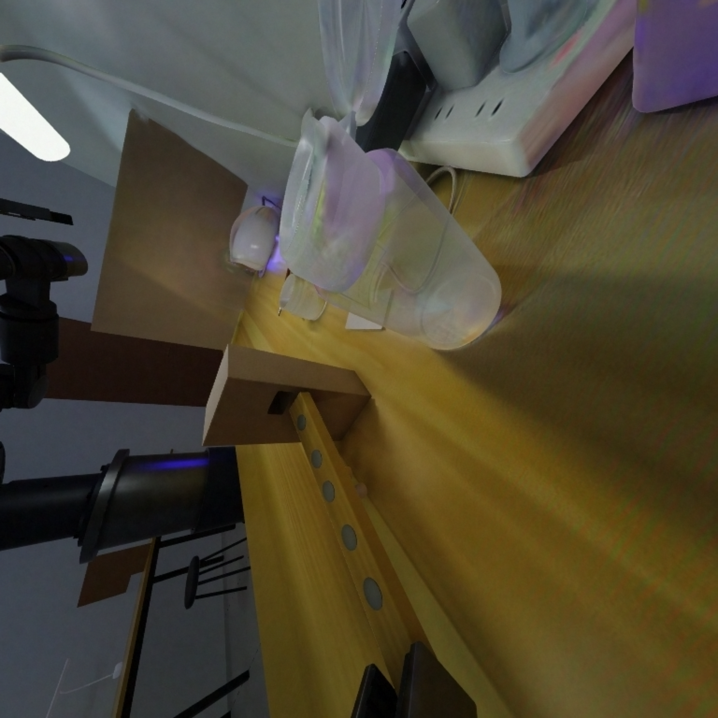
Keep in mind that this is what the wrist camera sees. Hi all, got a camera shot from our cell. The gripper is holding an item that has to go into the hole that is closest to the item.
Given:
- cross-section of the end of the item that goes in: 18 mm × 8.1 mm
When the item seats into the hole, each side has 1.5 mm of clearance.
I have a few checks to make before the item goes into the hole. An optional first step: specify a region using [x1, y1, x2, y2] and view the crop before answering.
[220, 330, 380, 490]
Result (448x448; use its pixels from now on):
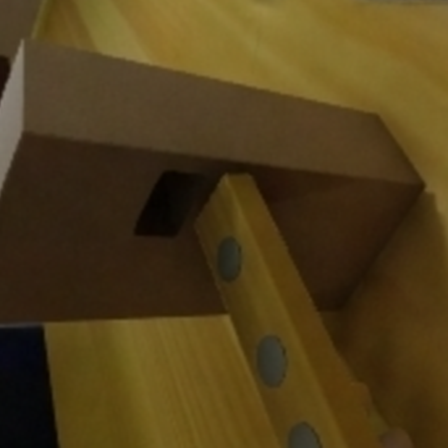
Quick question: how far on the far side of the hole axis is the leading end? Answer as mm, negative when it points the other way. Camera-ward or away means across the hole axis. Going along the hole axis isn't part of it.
0
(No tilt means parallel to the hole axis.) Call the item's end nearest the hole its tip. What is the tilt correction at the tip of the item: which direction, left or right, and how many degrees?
Right, 4°
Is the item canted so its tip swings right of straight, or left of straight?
Left
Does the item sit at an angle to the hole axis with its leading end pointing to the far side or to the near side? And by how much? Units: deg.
Near side, 8°
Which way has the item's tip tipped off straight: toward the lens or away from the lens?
Toward the lens, by 8°.
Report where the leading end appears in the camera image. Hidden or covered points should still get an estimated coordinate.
[222, 198]
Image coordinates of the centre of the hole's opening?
[169, 205]
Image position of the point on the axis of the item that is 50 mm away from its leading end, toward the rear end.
[304, 392]
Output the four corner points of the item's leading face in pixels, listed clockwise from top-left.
[223, 172], [252, 173], [220, 223], [192, 224]
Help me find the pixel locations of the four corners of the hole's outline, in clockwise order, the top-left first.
[162, 169], [208, 174], [175, 237], [130, 235]
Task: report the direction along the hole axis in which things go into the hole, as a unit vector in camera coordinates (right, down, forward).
[-0.43, -0.56, 0.71]
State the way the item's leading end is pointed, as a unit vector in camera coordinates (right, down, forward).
[-0.49, -0.64, 0.59]
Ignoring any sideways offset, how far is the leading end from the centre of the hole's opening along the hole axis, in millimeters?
3 mm
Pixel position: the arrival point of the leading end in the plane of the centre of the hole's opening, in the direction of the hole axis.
[219, 190]
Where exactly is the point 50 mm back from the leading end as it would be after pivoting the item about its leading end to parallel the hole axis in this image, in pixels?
[284, 388]
